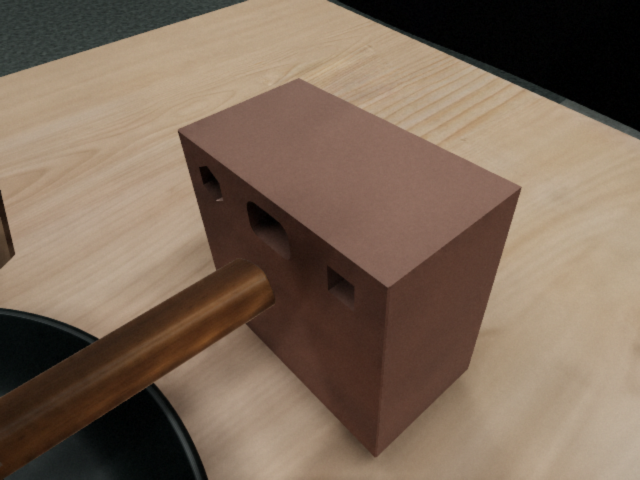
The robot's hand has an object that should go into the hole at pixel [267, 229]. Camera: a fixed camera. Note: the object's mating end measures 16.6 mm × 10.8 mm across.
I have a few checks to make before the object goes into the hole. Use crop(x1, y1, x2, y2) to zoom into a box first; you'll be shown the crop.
crop(80, 50, 440, 410)
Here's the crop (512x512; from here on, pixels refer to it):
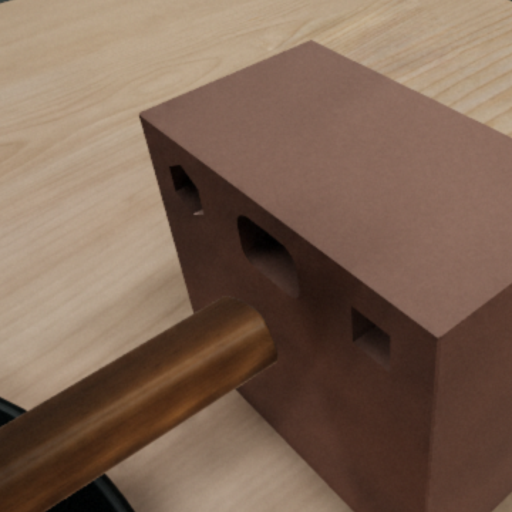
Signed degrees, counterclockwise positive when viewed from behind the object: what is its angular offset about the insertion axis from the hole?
+18
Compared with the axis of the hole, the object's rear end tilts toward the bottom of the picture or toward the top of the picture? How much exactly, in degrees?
0 degrees
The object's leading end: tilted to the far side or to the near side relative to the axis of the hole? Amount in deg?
0 degrees
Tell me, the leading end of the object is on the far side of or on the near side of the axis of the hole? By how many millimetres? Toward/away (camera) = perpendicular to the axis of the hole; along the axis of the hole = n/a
Near side, 7.2 mm
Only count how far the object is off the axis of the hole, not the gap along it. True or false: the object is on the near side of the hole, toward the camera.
True
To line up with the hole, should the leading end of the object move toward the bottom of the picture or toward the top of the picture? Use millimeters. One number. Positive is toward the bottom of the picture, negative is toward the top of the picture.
-9.9
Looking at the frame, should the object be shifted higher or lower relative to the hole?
Higher
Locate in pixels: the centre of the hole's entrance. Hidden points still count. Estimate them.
[267, 255]
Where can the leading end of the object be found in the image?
[255, 324]
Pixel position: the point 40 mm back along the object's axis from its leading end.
[45, 456]
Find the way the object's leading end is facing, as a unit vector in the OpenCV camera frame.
[0.75, -0.47, 0.46]
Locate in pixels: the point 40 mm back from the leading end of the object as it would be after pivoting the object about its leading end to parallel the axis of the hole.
[46, 457]
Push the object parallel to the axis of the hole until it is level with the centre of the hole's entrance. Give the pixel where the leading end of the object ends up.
[306, 292]
